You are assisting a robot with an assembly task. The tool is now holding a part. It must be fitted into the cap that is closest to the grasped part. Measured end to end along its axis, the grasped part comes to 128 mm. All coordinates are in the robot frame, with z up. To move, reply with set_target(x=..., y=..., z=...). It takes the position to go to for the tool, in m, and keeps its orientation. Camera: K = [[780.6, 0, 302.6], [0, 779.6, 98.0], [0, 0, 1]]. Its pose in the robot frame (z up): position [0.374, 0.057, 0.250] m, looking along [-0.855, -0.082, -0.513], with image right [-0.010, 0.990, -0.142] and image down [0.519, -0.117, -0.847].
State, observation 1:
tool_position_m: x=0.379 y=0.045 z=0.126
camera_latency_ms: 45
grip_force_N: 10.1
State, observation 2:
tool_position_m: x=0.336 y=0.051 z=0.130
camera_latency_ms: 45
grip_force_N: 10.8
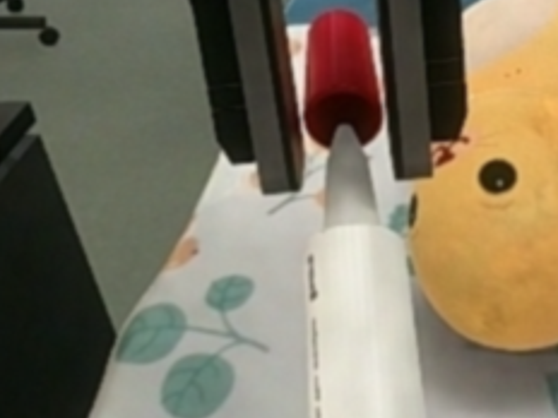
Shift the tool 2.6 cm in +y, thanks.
set_target(x=0.336, y=0.077, z=0.130)
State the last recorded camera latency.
45 ms
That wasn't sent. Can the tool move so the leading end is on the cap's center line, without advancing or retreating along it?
set_target(x=0.336, y=0.051, z=0.130)
